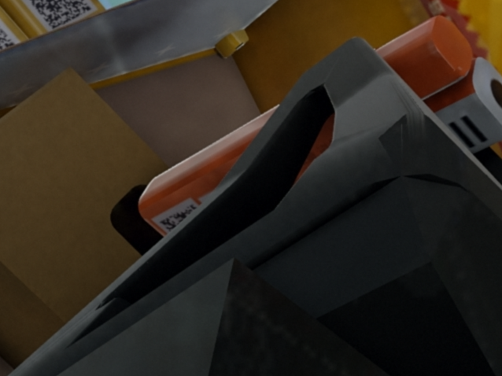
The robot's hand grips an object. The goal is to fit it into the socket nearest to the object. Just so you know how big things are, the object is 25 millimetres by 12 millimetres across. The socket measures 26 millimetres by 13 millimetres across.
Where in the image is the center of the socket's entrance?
(164, 237)

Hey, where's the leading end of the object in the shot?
(184, 226)

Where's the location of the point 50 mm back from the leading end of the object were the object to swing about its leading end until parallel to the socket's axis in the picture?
(310, 152)

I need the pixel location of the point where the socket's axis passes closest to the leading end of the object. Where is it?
(173, 232)

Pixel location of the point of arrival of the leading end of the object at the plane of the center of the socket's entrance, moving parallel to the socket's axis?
(175, 231)

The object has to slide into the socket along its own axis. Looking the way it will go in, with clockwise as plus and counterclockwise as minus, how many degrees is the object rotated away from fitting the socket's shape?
-8.2°

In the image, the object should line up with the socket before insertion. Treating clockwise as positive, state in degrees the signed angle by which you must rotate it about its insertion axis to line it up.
+8.2°

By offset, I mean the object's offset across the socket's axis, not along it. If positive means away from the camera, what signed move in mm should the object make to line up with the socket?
-3.2 mm

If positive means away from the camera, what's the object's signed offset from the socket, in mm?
+3.2 mm

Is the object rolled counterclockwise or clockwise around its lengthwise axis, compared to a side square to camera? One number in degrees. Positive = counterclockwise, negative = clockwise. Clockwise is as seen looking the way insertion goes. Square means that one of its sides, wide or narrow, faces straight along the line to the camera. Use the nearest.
28.0

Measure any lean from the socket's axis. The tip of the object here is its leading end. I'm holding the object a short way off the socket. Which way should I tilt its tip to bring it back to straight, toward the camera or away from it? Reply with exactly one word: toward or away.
away

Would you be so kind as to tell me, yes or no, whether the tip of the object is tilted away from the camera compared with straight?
No
